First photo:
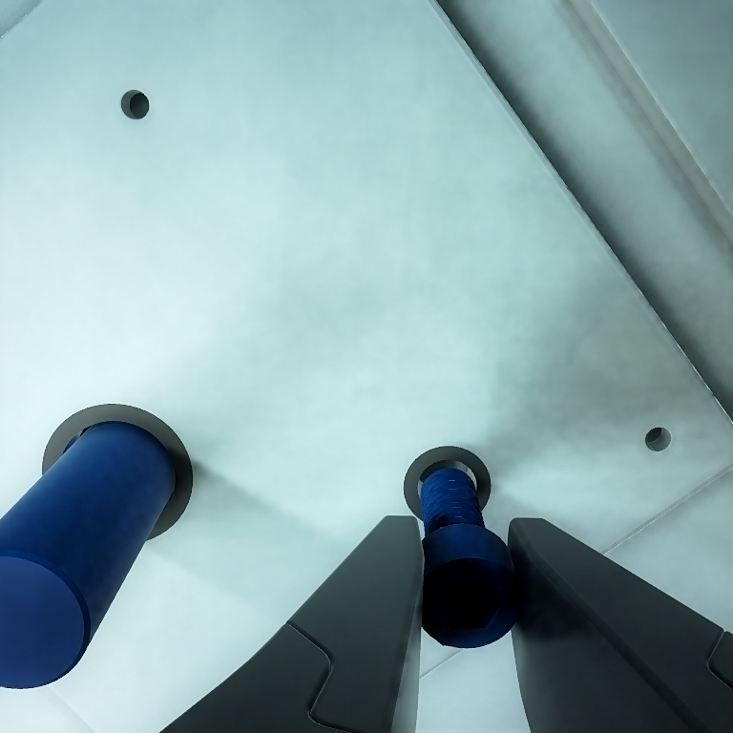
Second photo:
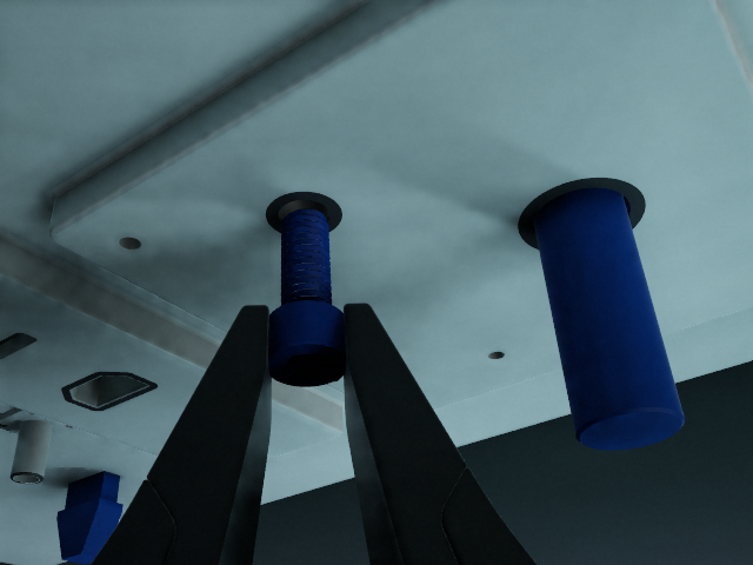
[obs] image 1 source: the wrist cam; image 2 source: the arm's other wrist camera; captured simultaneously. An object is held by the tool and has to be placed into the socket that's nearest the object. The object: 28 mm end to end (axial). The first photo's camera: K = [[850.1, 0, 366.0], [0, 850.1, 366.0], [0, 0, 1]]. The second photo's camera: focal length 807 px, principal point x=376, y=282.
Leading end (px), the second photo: x=305, y=224
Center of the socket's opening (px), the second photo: x=304, y=215

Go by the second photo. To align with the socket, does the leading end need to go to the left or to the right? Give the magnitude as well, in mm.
0 mm

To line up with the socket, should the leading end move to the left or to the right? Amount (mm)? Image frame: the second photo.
0 mm
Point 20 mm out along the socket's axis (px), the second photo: x=304, y=316
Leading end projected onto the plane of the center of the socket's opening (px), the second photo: x=304, y=216
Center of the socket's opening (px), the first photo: x=447, y=487
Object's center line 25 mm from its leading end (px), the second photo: x=307, y=348

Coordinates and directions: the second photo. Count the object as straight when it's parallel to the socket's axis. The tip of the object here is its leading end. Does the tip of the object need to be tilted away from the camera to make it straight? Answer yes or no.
no
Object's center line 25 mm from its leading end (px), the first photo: x=465, y=588
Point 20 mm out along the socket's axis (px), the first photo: x=462, y=548
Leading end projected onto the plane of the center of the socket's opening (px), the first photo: x=446, y=486
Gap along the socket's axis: 2 mm
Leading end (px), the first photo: x=447, y=490
